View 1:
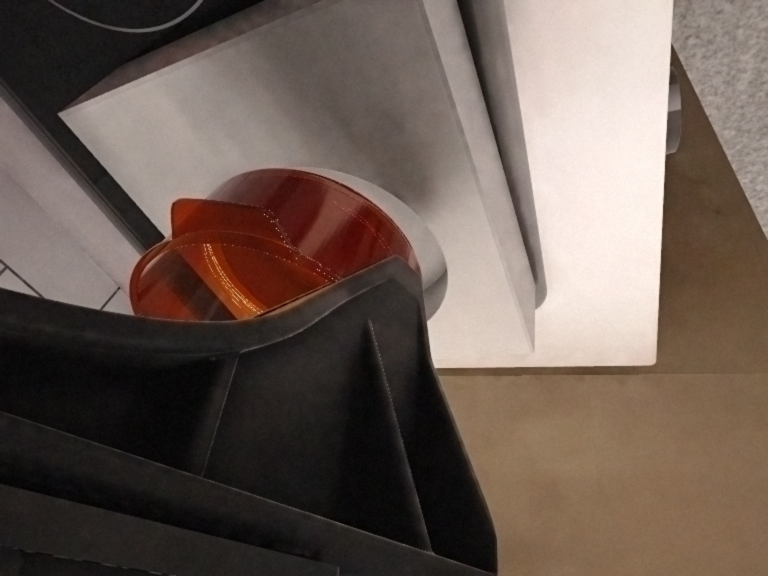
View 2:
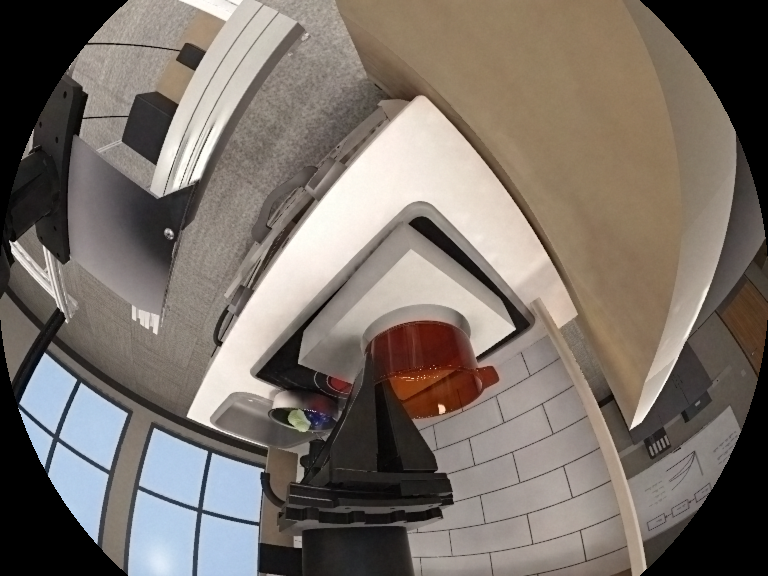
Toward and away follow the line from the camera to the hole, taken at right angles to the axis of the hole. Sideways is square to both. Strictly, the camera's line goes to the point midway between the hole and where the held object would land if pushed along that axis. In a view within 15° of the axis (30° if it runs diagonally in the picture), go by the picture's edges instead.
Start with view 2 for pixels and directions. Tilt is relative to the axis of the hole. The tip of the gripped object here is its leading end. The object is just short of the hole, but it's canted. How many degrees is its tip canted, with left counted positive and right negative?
-2°
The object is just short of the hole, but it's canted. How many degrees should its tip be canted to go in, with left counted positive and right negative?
+2°
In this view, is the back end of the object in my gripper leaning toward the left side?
Yes
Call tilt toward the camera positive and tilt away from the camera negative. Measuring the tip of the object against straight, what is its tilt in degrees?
+2°
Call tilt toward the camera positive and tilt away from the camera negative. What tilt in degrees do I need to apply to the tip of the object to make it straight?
-2°
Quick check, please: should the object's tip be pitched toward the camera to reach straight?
No
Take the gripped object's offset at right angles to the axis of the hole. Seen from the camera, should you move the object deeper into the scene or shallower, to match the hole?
Shallower
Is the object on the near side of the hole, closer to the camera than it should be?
No
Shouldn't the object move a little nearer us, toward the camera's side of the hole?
Yes
